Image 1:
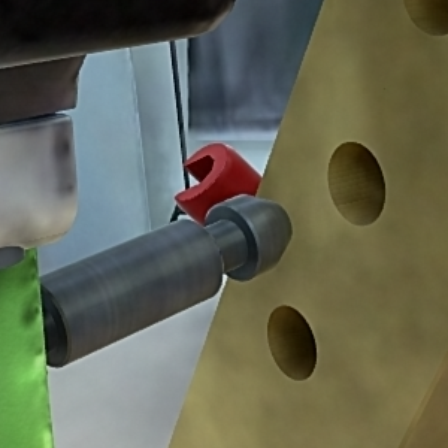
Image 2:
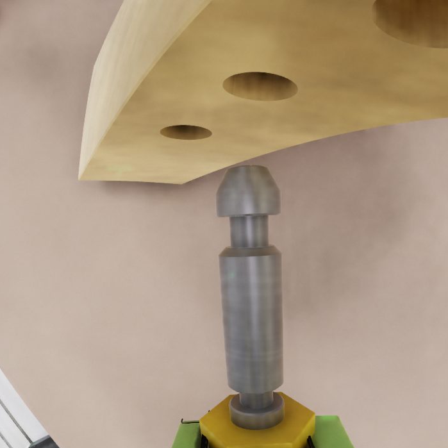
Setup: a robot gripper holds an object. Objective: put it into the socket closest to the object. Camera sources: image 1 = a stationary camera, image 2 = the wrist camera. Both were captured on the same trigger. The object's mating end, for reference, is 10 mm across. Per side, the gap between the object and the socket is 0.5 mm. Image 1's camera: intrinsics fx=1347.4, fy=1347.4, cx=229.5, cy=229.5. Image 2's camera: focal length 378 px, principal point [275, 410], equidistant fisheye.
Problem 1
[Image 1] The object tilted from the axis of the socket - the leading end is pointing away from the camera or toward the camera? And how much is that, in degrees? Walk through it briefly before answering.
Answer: If it were straight, the object would be seen about 53° from end-on
It's seen about 49° from end-on
Its back end leans 53 - 49 = 4° toward the camera, so its leading end points away from the camera
=> 4° away
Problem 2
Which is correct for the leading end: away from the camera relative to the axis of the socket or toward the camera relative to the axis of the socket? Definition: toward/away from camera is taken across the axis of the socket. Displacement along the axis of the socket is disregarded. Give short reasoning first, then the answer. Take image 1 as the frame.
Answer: Image 1: leading end at [275, 223], socket at [355, 184]
Image 2: leading end at [247, 167], socket at [260, 87]
Let g be the gap along the axis, d the offset away from image 1's camera, and s the offset downward in image 1
s ≈ 2.5 mm
In image 1 it looks 10.8 mm out along the axis: 0.76 g + 0.65 d - 0.01 s = 10.8
In image 2 it looks -0.7 mm across the axis (right is positive): -0.95 d + 0.31 s = -0.7
Solving: g = 12.9 mm, d = 1.6 mm
=> away
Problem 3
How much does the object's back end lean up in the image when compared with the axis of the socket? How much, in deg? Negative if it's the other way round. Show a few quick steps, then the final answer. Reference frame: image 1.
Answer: Leading end at [275, 223]
30 mm back along its center line: [85, 306]
If it were straight, that would be at [65, 276]
The difference has a component of 33.6 px down in the image
At about 9.02 px/mm, that's 33.6 / 9.02 = 3.7 mm
Its back end leans asin(3.7 / 30) = 7° that way, so its leading end points up in the image
=> -7
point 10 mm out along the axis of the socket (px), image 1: [296, 198]
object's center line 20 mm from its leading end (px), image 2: [251, 291]
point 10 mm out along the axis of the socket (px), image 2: [254, 145]
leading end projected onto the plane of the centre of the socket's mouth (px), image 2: [254, 94]
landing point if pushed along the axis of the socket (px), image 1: [352, 204]
